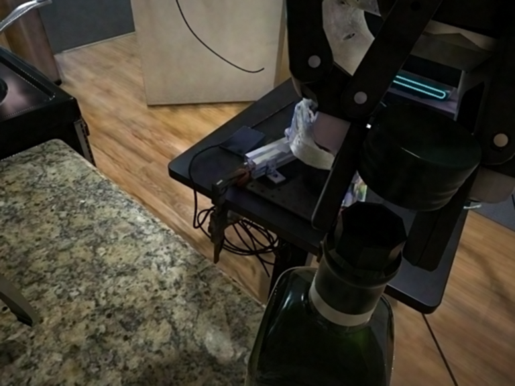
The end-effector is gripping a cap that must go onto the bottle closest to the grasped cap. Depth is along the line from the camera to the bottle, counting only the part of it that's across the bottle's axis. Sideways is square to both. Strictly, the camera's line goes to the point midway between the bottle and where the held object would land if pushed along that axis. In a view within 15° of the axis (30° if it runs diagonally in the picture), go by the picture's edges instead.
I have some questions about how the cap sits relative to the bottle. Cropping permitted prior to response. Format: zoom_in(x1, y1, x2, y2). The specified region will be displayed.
zoom_in(240, 10, 500, 270)
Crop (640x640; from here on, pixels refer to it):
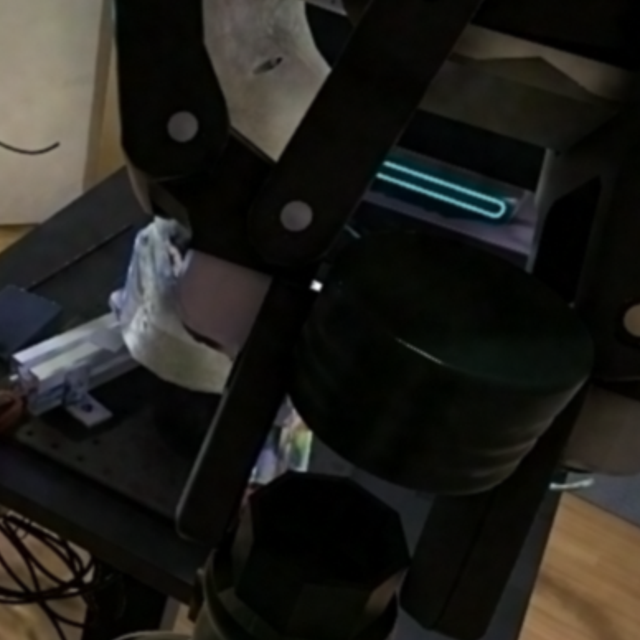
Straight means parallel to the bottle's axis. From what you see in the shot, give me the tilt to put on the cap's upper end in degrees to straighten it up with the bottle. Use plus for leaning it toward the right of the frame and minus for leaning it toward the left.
-6°
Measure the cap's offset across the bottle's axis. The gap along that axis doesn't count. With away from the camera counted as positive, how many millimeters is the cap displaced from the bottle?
-3.7 mm
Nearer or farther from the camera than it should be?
nearer
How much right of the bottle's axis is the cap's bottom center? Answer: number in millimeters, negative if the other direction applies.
+2.2
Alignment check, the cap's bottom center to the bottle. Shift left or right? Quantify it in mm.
left, 2.2 mm
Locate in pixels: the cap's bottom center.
(399, 406)
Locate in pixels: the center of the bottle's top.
(328, 526)
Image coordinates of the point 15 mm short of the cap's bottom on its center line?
(455, 315)
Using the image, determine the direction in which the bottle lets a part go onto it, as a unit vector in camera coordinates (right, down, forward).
[-0.07, 0.73, 0.68]
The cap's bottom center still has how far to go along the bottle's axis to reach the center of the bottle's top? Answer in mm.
28.4 mm
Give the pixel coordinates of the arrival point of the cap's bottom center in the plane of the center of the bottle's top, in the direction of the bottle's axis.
(335, 547)
